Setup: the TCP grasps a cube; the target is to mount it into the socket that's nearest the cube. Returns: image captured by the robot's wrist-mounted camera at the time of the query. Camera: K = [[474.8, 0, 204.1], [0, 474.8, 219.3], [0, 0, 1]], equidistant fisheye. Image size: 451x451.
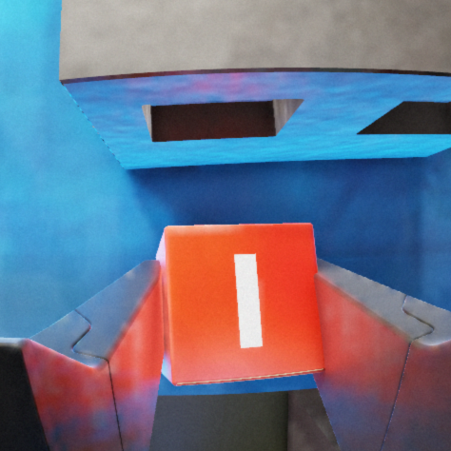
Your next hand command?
Swing the cube's tail end 11° further from the camera, pivoting on its leading end. Turn it 7° anticlockwise, as seen from its tail end. Move the cube 6 mm further from the camera. Then guide it straight in.
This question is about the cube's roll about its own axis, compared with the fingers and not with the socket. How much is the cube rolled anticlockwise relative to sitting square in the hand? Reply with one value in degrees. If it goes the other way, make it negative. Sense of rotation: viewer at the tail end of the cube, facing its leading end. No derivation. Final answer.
-7
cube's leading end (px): (226,239)
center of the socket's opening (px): (218,122)
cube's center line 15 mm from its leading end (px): (231,307)
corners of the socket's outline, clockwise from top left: (141,104), (305,98), (275,136), (152,142)
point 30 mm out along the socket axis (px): (226,247)
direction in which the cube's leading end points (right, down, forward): [-0.06, -0.97, 0.25]
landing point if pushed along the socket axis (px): (218,116)
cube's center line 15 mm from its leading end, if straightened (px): (230,306)
